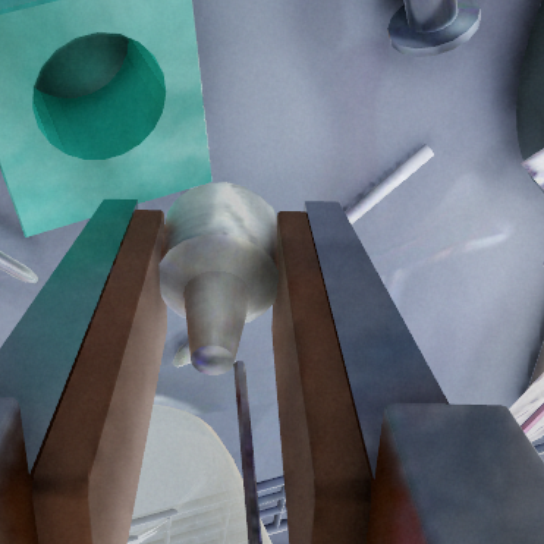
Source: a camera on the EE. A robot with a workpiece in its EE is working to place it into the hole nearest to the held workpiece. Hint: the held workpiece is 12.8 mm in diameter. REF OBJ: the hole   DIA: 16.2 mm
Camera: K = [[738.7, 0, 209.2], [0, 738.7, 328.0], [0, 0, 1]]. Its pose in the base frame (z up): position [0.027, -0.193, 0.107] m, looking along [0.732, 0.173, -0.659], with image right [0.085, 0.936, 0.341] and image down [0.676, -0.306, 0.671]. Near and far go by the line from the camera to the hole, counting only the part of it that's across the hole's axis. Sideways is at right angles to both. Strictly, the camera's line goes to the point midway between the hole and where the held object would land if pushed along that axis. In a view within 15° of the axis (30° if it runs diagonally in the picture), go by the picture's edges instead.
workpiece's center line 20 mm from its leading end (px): (212, 362)

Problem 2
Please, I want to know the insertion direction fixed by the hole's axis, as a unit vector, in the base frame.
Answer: [0.00, 0.00, -1.00]

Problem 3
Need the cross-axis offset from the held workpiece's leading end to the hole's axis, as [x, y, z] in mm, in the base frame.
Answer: [-8.4, -7.6, 0.0]
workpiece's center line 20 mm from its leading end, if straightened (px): (296, 353)
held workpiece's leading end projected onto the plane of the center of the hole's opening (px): (169, 144)
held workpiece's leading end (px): (221, 230)

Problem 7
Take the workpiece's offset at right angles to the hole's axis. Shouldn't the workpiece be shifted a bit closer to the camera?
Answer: Yes

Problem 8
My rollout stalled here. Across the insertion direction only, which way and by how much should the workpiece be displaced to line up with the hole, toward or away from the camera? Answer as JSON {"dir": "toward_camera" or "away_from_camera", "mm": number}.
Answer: {"dir": "toward_camera", "mm": 10.3}

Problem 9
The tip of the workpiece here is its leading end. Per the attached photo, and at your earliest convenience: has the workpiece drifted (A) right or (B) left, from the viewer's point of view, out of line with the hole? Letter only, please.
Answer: A

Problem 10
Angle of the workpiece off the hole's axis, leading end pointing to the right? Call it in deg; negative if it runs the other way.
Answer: 21

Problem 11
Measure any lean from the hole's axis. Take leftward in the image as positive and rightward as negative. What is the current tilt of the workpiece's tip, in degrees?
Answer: -21°
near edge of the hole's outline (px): (66, 42)

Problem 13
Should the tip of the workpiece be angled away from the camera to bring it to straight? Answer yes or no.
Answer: no

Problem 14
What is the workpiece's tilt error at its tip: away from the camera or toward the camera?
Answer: The tip is off by 10° away from the camera.

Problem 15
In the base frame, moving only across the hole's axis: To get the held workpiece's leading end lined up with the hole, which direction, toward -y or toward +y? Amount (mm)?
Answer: 7.6 mm -y

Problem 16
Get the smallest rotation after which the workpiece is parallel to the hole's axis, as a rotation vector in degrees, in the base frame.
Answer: [-23, 3, 0]
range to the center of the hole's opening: 9.4 cm
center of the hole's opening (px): (101, 100)
